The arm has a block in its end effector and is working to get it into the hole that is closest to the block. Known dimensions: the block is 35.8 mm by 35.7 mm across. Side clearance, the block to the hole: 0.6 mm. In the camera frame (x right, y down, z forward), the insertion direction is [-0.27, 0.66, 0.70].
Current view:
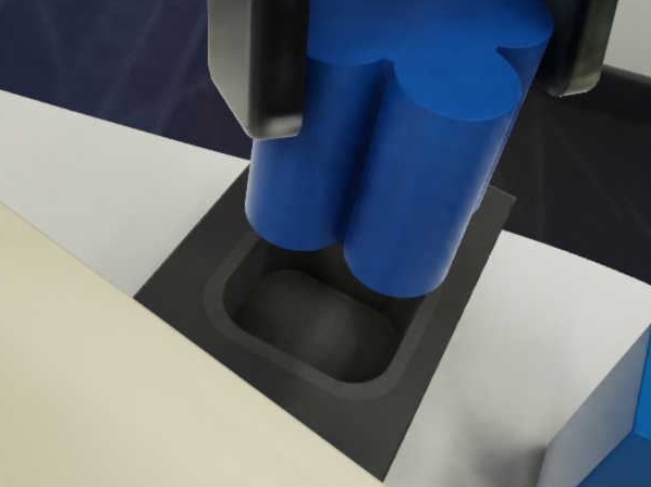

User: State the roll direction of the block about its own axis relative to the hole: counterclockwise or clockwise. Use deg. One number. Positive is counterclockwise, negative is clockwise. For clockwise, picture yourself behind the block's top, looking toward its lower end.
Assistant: 1
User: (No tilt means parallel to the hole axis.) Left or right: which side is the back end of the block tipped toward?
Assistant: Left
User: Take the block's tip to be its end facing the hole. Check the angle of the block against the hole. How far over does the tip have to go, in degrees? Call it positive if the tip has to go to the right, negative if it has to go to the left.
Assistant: -3°
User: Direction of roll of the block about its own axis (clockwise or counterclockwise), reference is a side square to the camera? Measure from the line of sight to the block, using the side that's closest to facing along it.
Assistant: Clockwise
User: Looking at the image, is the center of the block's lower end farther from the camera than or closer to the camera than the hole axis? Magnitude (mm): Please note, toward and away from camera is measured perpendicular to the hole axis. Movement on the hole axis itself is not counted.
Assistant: Closer, 7 mm
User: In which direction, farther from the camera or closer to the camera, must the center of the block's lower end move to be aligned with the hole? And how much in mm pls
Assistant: Farther, 7 mm
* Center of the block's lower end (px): (368, 198)
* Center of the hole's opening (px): (329, 288)
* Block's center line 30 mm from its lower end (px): (405, 64)
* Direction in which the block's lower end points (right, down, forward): [-0.21, 0.67, 0.71]
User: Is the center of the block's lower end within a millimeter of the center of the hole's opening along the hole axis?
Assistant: No
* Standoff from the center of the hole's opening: 37 mm
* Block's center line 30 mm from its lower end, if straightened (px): (416, 66)
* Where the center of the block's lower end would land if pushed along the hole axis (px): (325, 317)
